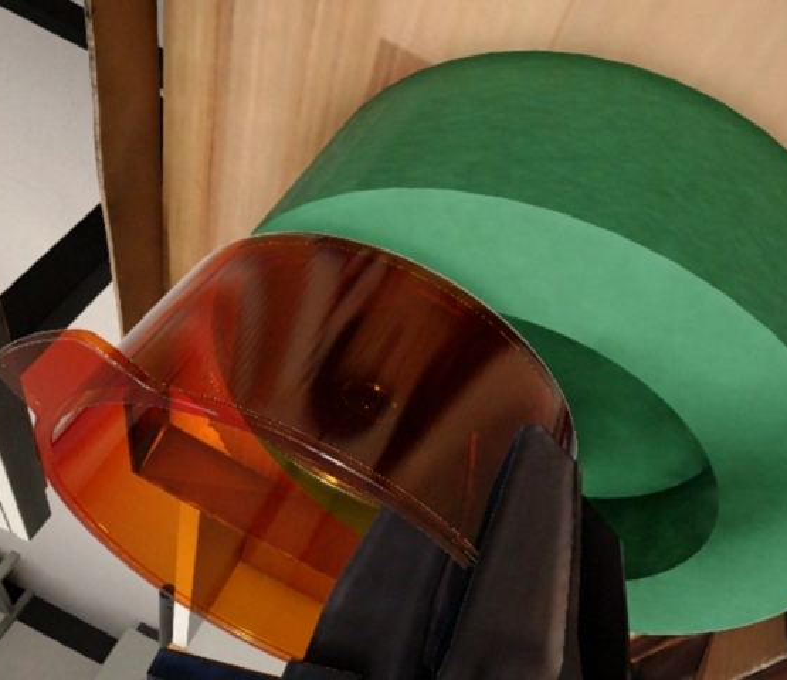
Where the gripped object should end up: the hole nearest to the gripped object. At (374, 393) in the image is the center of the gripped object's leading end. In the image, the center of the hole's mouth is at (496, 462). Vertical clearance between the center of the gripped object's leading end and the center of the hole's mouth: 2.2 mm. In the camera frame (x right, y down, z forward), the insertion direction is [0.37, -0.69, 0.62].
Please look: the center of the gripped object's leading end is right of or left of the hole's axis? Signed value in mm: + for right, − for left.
-26.7
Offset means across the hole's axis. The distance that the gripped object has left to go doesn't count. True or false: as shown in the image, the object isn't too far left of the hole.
False
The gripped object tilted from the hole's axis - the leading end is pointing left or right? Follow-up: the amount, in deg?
left, 1°
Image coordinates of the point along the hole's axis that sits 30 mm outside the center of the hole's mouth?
(439, 600)
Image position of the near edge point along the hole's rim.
(576, 340)
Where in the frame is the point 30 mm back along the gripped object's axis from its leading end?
(299, 527)
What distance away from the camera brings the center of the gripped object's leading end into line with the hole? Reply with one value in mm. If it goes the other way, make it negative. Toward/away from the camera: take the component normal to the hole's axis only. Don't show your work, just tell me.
+6.2
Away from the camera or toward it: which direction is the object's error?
Toward the camera.
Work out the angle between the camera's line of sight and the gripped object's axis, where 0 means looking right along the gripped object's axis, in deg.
57°
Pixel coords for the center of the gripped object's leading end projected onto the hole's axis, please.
(493, 471)
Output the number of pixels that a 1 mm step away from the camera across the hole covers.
2.8
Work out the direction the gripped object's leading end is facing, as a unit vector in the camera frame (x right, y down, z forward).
[0.36, -0.69, 0.63]
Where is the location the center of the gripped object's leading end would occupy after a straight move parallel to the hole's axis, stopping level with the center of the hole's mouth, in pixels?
(379, 384)
